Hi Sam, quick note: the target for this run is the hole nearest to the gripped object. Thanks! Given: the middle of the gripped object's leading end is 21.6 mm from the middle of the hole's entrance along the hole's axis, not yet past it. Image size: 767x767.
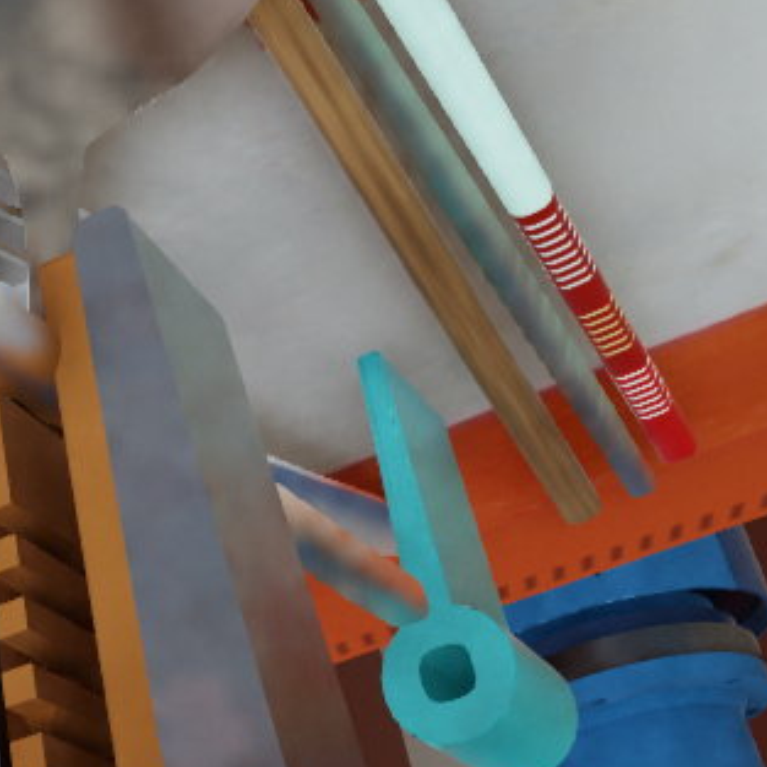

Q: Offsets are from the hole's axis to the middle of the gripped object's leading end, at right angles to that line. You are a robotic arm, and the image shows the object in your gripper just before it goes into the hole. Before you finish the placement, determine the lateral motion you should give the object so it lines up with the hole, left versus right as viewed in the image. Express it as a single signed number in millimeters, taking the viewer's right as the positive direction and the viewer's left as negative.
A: -2.9 mm
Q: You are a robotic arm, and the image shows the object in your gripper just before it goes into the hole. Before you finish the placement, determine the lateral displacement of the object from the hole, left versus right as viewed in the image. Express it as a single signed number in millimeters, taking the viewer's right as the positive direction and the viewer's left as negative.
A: +2.9 mm
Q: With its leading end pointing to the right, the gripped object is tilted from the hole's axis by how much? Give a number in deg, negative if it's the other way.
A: -6
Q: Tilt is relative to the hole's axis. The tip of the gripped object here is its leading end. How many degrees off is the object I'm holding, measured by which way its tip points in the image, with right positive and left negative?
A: -6°
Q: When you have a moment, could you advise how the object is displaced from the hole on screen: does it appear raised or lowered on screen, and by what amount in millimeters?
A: Raised, 3.0 mm
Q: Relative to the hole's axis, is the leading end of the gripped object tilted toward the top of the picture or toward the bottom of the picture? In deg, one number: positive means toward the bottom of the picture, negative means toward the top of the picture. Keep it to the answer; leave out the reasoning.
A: -6
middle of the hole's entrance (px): [447, 673]
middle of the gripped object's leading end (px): [407, 604]
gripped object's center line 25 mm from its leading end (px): [346, 564]
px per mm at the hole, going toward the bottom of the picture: 7.7
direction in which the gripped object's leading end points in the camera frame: [0.39, 0.31, 0.87]
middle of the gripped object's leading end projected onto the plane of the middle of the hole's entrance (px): [466, 647]
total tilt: 9 degrees
